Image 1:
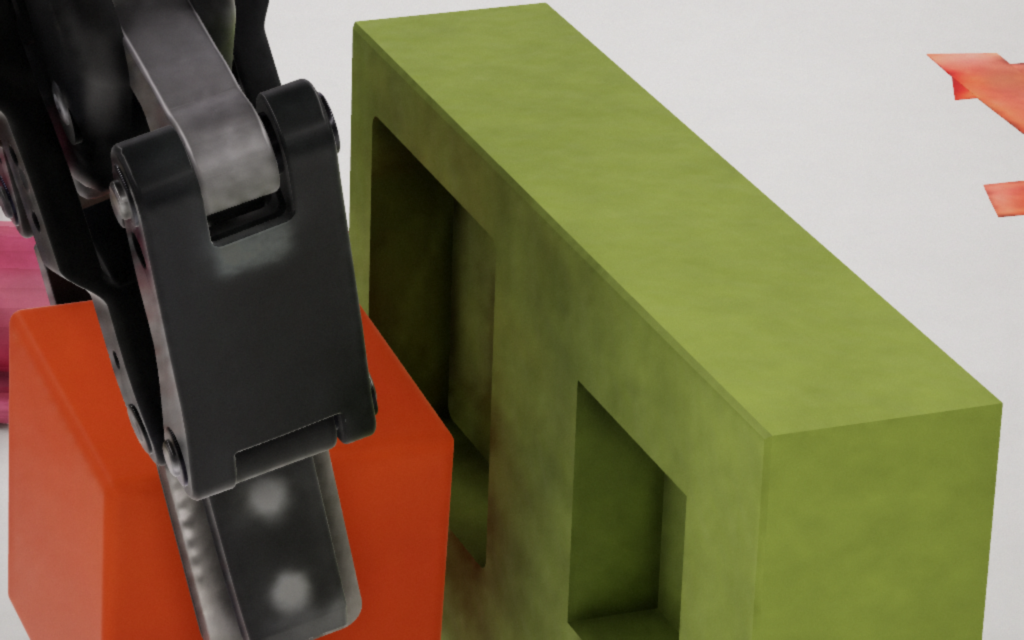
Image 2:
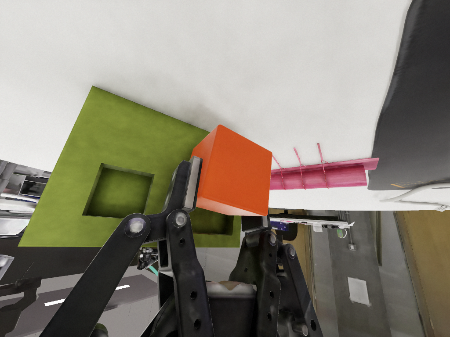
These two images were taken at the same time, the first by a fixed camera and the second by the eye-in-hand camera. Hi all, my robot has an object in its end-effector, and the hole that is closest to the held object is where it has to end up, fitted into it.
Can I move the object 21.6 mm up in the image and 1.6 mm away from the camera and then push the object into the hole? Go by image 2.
No. That move goes the wrong way. Turn the object 6° counterclockwise, as seen from its back end. Move the object 21.6 mm down in the image and 1.6 mm away from the camera. Then guide it straight in.
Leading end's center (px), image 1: [387, 495]
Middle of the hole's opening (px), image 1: [428, 338]
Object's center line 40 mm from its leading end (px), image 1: [120, 537]
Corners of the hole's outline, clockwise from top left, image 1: [372, 112], [496, 241], [485, 572], [366, 425]
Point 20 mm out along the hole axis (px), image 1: [296, 355]
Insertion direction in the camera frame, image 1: [0.93, -0.12, 0.34]
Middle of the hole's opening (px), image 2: [212, 205]
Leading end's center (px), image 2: [211, 182]
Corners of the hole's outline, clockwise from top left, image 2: [191, 174], [236, 184], [232, 235], [181, 233]
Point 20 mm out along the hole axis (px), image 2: [223, 204]
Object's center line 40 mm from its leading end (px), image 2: [236, 172]
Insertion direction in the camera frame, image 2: [-0.53, 0.23, 0.82]
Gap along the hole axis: 8.9 mm
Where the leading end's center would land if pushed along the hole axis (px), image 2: [206, 183]
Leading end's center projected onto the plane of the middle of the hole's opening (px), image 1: [445, 487]
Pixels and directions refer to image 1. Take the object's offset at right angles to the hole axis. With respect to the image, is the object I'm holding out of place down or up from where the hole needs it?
down
